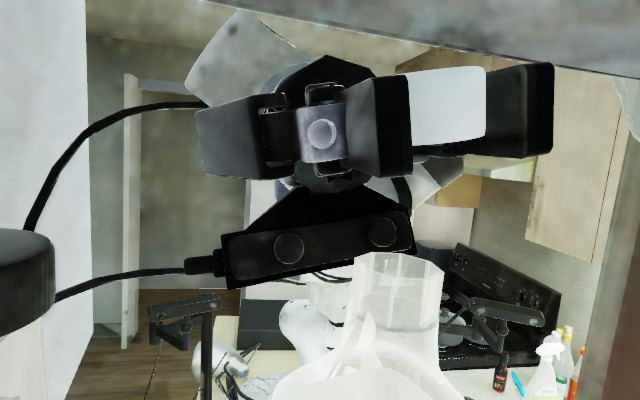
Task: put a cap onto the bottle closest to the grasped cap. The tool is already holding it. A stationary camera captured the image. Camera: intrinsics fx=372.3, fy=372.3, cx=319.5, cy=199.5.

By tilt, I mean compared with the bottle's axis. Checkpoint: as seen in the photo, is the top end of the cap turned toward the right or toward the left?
left
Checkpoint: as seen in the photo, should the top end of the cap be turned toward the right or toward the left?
right
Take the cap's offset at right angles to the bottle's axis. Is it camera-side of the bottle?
No.
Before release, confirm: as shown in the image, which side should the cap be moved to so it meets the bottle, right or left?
Left
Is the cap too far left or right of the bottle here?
right
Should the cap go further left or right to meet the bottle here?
left
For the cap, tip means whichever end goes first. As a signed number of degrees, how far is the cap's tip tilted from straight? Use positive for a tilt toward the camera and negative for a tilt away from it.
-8°
